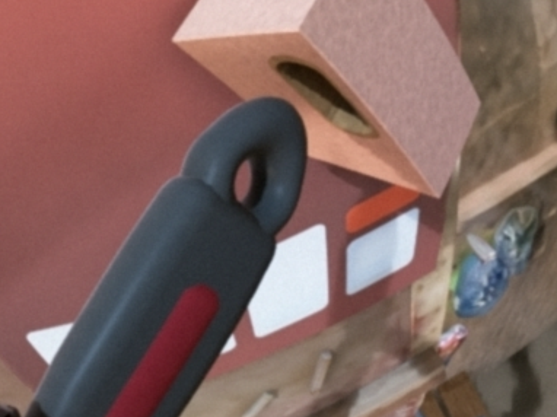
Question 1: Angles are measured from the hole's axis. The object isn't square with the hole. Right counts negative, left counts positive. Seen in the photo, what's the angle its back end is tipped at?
-2.7°

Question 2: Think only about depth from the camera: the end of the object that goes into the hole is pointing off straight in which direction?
Away from the camera

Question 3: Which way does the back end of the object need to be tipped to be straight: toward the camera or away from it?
The back end needs to be tipped away from the camera.

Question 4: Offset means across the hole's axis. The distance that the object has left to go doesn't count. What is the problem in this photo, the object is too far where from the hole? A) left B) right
A
